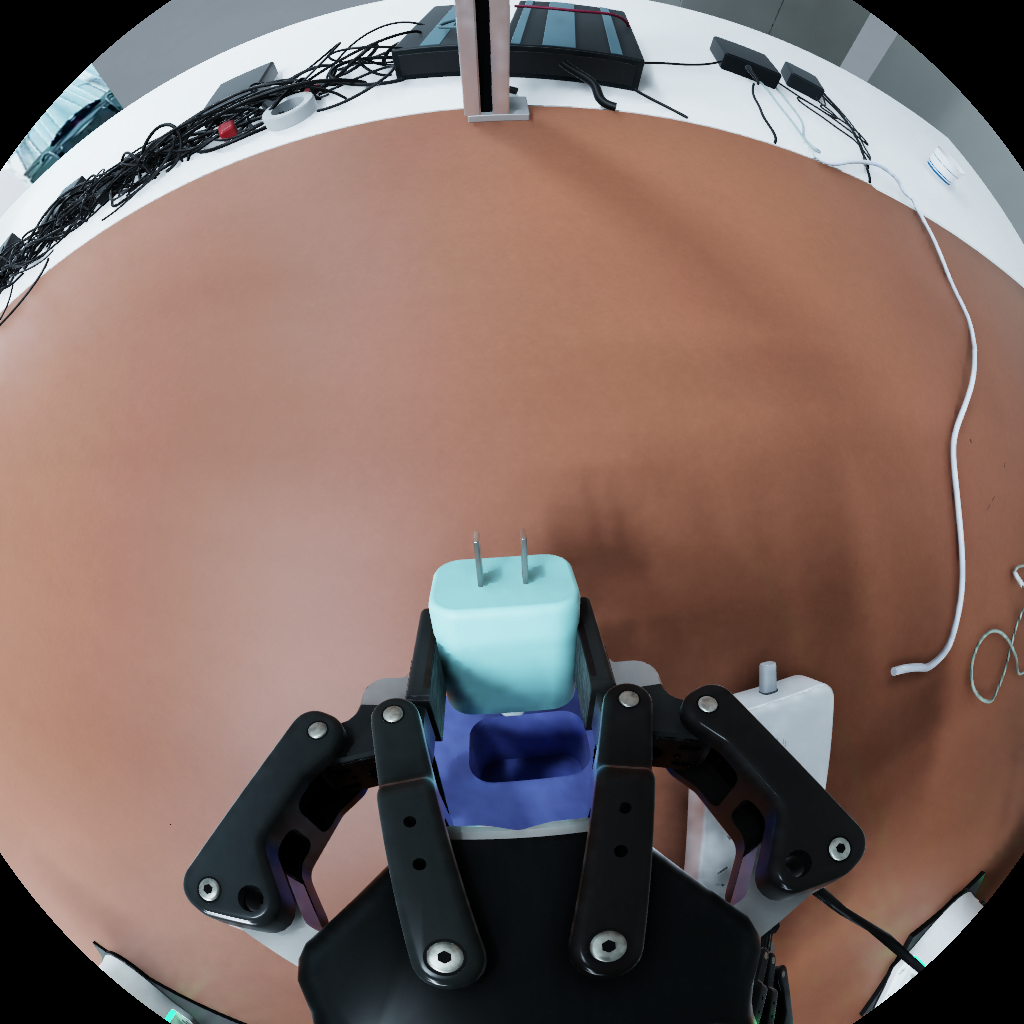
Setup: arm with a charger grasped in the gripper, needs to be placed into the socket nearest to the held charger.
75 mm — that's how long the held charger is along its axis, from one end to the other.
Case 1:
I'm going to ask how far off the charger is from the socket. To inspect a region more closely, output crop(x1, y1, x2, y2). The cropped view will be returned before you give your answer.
crop(280, 490, 720, 930)
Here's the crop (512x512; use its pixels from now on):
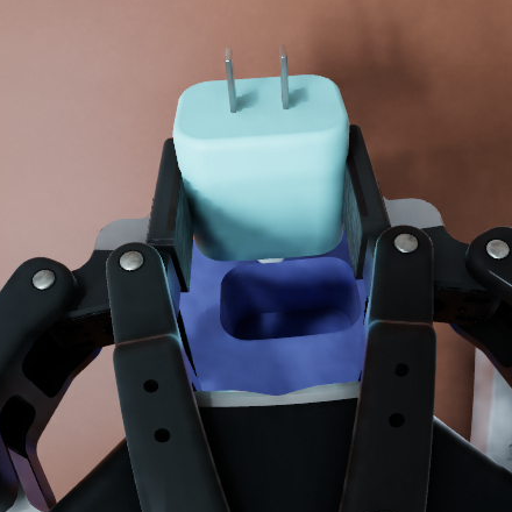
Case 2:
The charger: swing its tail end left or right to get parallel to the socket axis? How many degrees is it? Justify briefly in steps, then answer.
Leading end at [271, 258]
50 mm back along its center line: [261, 135]
If it were straight, that would be at [256, 136]
The difference has a component of 4.9 px right
At about 3.9 px/mm, that's 4.9 / 3.9 = 1.3 mm
Its tail end leans asin(1.3 / 50) = 1° that way, so its leading end points left
Final answer: left, 1 deg
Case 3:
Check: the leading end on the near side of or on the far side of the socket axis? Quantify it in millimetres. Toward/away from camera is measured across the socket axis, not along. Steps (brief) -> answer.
Leading end at [271, 258], socket at [289, 297]
Gap along the axis ≈ 10.2 mm
Pushed straight in, it lands at [273, 276]
Its miss has a component of 22.2 px to the far side
Scale that way ≈ 2.4 px/mm
Offset = 22.2 / 2.4 = 9.2 mm
Final answer: far side, 9.2 mm
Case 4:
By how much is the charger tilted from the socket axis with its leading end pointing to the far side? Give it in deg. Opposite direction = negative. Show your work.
If it were straight, the charger would be seen about 39° from end-on
It's seen about 39° from end-on
Its tail end leans 39 - 39 = 0°
Final answer: 0
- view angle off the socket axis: 34 deg
